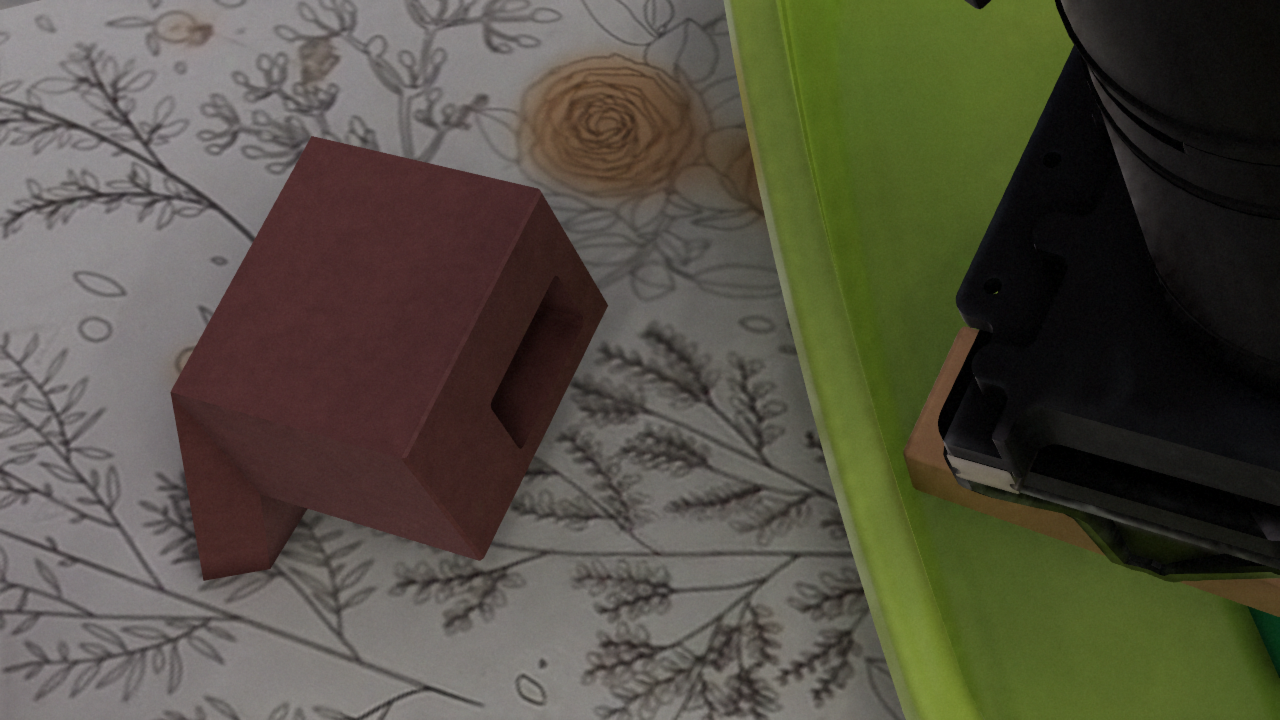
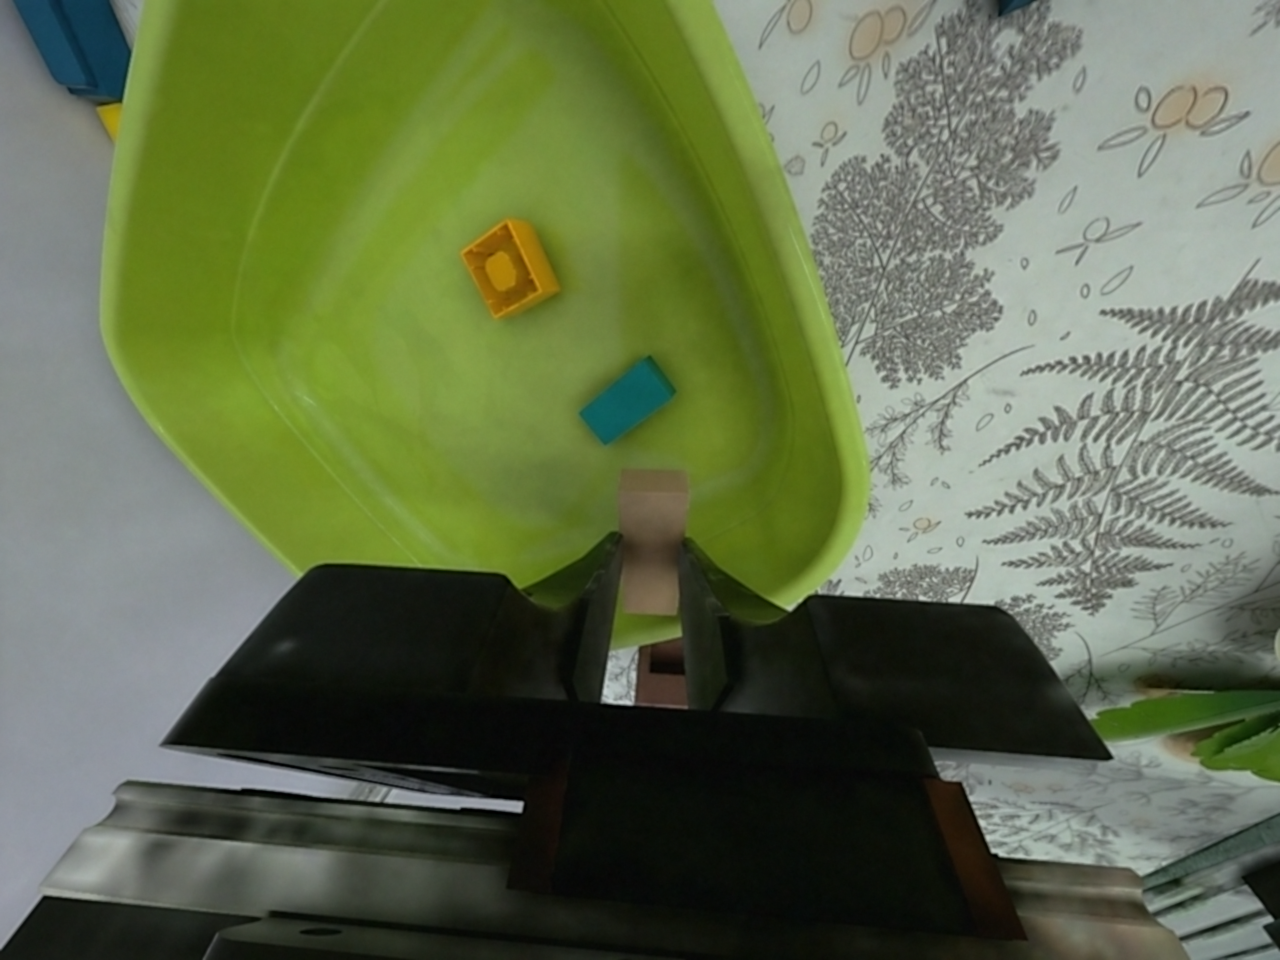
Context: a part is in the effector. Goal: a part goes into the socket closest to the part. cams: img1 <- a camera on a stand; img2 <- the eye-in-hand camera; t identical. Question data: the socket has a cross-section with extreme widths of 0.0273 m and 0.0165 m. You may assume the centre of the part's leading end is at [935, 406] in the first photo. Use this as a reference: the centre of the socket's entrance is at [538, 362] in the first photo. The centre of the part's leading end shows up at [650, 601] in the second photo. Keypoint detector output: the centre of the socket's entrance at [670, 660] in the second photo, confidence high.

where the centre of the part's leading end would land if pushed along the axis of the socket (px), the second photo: [652, 656]
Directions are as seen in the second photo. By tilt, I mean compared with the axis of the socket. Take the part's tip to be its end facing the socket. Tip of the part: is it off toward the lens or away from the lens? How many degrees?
Toward the lens, 6.6°
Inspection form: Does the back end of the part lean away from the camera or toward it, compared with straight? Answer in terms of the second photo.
The back end leans 6.6° away from the camera.
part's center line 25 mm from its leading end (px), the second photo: [651, 568]
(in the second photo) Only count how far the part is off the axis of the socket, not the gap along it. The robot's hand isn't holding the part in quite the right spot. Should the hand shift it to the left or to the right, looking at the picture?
It should shift it to the right.
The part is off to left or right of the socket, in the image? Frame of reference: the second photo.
Left
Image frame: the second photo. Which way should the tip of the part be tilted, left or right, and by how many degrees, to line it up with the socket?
Right, 1.9 degrees
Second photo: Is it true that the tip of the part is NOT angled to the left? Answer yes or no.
no
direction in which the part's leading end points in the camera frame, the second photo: [0.00, 0.78, 0.62]
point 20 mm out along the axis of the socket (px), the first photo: [637, 388]
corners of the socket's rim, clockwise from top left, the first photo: [555, 272], [585, 321], [520, 451], [489, 405]
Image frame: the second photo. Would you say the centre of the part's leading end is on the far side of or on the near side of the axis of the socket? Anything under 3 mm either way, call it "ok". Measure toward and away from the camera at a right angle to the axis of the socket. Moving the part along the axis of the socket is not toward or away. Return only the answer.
ok
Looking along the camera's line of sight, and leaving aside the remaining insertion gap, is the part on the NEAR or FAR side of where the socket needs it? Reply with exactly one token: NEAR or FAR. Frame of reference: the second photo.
FAR
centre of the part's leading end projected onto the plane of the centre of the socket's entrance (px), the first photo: [568, 313]
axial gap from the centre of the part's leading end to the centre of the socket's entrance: 71.0 mm
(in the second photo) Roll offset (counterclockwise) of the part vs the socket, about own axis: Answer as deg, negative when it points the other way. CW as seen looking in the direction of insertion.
1.5
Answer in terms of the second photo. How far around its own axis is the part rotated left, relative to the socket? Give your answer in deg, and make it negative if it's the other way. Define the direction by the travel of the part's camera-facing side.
-1.5
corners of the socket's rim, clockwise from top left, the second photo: [649, 645], [692, 647], [693, 676], [647, 673]
